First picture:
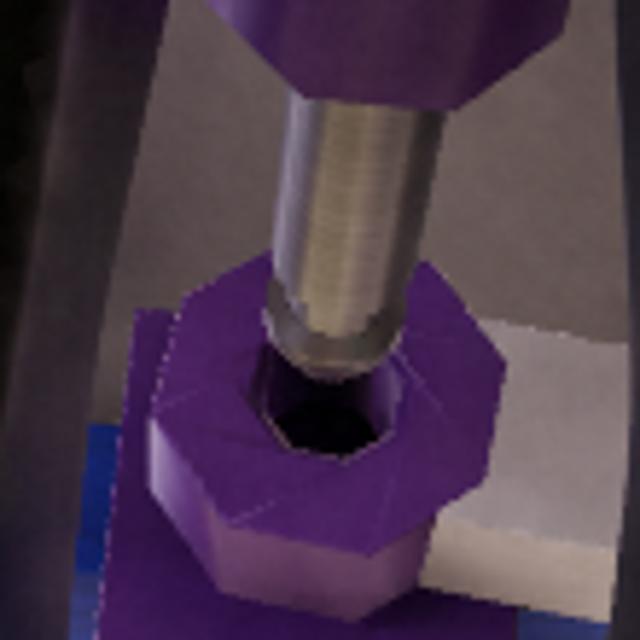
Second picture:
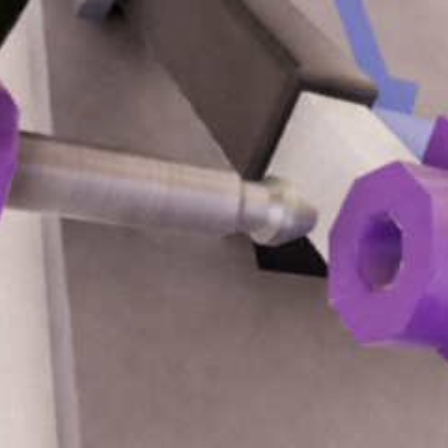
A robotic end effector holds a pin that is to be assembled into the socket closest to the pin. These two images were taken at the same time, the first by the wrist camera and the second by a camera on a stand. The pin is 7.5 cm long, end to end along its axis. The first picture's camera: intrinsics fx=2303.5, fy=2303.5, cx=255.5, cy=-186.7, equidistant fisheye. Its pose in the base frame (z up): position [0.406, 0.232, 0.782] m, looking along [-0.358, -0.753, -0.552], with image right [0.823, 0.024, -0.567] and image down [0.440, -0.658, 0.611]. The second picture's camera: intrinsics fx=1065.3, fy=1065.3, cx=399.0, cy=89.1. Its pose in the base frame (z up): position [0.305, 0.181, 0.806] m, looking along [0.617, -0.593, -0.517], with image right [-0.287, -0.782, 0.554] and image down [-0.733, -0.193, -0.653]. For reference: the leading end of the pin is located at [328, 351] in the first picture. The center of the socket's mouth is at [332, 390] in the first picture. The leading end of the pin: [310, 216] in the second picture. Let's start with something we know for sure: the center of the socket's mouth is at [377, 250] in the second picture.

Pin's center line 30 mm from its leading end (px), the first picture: [372, 65]
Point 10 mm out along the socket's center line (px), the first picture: [342, 314]
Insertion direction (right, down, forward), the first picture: [-0.03, 0.67, 0.74]
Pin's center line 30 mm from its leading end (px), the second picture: [65, 177]
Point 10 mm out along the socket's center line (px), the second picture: [311, 243]
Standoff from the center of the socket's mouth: 11.8 mm
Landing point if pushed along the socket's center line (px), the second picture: [389, 227]
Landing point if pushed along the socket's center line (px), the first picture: [317, 439]

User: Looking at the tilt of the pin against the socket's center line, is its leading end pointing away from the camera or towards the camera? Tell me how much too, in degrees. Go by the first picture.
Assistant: Away, 1°

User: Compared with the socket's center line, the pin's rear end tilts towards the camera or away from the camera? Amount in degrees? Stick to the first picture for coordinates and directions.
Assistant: Towards, 1°

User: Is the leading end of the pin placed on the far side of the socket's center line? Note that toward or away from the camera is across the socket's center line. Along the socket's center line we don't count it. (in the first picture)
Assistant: No

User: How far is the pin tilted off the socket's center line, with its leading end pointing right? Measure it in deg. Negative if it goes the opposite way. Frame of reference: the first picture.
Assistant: -1
